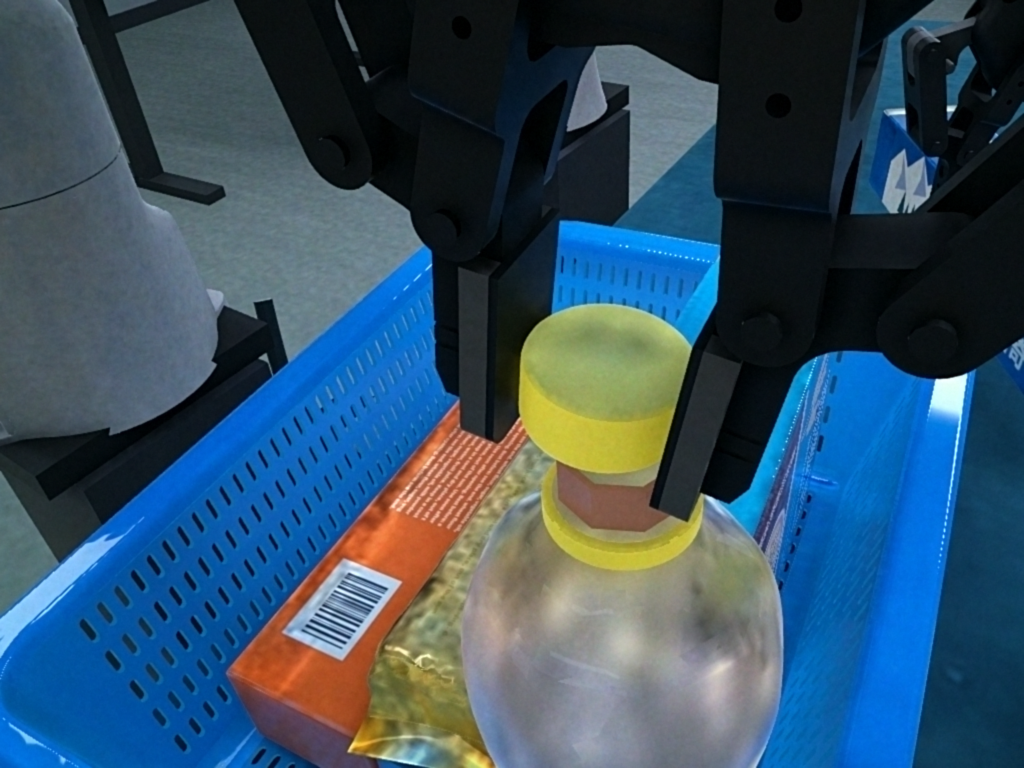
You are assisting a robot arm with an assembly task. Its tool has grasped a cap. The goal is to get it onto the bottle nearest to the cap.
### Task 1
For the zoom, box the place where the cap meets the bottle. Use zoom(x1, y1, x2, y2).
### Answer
zoom(460, 300, 740, 580)
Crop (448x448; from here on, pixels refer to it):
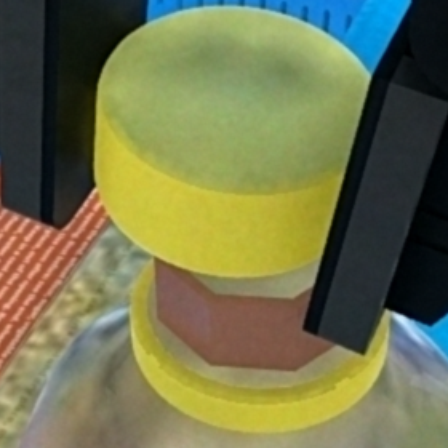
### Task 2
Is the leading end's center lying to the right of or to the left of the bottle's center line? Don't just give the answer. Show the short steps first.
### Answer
Leading end at [226, 181], bottle at [259, 232]
Gap along the axis ≈ 5.7 mm
Pushed straight on, it lands at [227, 219]
Its miss has a component of 32.1 px left
Scale that way ≈ 9.0 px/mm
Offset = 32.1 / 9.0 = 3.6 mm
Answer: Left
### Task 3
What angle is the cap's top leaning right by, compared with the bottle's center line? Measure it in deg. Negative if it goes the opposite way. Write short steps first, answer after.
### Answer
Leading end at [226, 181]
10 mm back along its center line: [236, 114]
If it were straight, that would be at [226, 109]
The difference has a component of 10.2 px right
At about 9.57 px/mm, that's 10.2 / 9.57 = 1.1 mm
Its top leans asin(1.1 / 10) = 6° that way, so its leading end points left
Answer: 6
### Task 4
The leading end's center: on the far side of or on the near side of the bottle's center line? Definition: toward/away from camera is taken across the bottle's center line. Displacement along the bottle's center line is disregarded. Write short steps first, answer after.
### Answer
Leading end at [226, 181], bottle at [259, 232]
Gap along the axis ≈ 5.7 mm
Pushed straight on, it lands at [227, 219]
Its miss has a component of 13.0 px to the far side
Scale that way ≈ 6.06 px/mm
Offset = 13.0 / 6.06 = 2.1 mm
Answer: Far side
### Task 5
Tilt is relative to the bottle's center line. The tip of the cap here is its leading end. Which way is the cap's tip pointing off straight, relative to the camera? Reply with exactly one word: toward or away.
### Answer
away
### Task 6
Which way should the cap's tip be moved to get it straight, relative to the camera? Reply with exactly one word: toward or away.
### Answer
toward
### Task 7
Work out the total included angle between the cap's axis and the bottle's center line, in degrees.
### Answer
8 degrees
